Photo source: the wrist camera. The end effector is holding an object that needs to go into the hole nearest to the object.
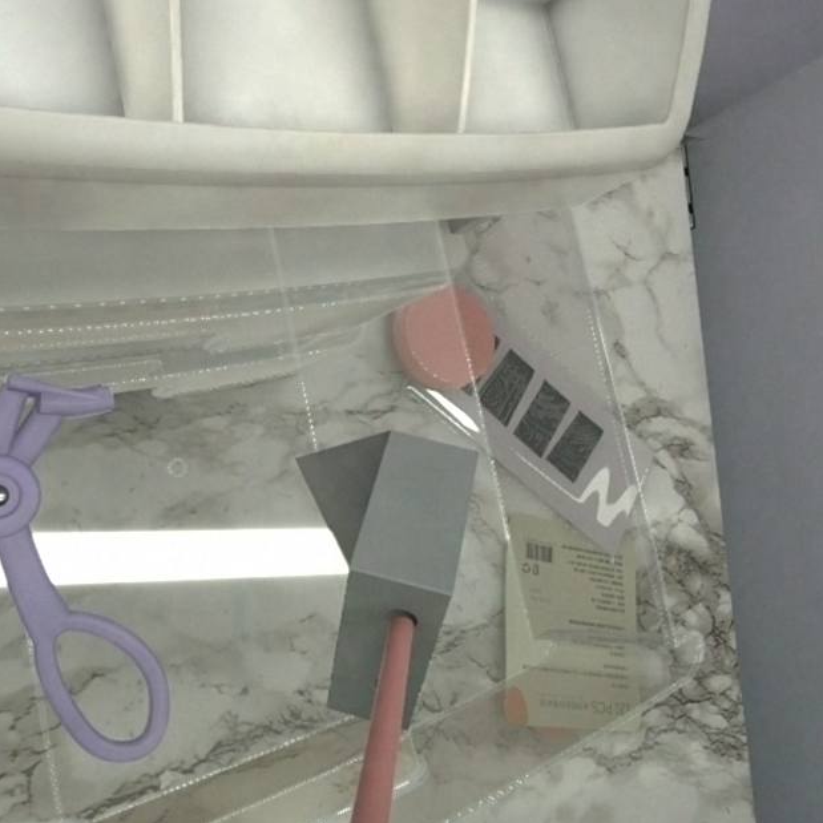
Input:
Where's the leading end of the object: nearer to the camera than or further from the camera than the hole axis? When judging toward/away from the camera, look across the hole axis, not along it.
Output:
Nearer

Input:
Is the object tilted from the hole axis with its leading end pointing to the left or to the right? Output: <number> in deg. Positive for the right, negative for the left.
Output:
-3
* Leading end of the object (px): [402, 620]
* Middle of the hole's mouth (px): [401, 618]
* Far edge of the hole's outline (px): [399, 627]
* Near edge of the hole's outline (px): [403, 609]
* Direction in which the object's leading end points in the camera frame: [0.16, -0.66, 0.73]
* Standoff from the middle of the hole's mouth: 1.3 mm
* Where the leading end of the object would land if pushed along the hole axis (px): [403, 615]
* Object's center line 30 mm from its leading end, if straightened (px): [368, 764]
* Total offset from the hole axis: 1.6 mm
